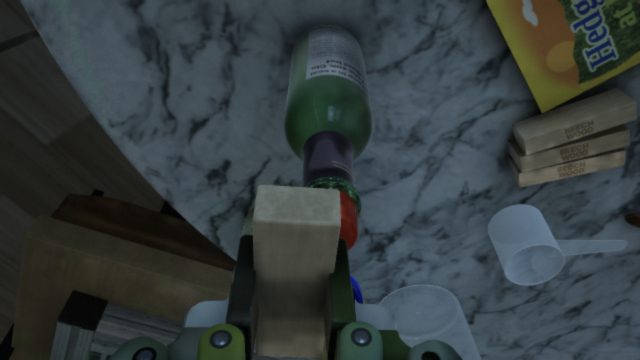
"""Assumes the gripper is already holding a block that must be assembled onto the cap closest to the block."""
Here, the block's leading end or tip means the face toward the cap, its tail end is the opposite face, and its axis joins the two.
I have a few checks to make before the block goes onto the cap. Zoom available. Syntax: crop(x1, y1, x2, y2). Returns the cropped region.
crop(130, 70, 410, 350)
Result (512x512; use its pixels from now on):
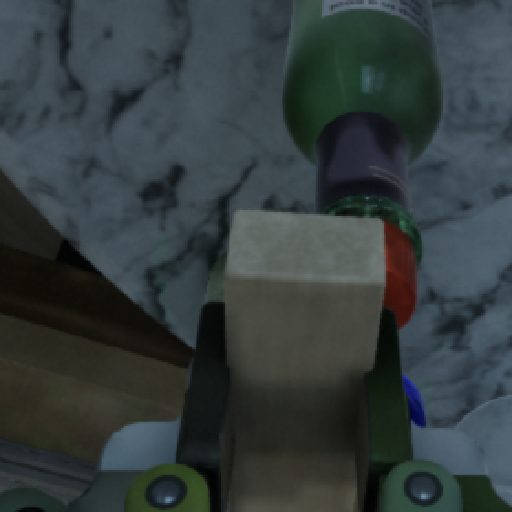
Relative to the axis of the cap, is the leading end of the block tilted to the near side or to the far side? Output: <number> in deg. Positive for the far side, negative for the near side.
-5
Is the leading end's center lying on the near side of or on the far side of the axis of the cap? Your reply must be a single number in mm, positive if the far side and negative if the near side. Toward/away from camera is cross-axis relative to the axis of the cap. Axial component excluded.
-8
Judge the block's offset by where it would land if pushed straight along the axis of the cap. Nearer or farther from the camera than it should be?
nearer
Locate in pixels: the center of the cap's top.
[365, 304]
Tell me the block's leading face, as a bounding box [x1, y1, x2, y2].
[233, 206, 384, 461]
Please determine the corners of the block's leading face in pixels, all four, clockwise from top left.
[233, 206], [384, 213], [351, 461], [238, 457]
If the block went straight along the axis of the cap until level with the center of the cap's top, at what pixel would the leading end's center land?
[305, 276]
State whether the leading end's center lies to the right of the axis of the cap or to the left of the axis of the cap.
Left
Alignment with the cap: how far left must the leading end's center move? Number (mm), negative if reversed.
-13
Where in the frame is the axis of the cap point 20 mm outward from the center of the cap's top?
[366, 372]
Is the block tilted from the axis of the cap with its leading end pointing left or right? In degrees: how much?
1° left
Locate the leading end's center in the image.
[301, 352]
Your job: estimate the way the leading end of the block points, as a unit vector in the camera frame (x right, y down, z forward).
[-0.01, -0.67, 0.75]
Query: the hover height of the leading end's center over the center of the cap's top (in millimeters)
22
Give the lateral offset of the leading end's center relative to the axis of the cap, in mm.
15
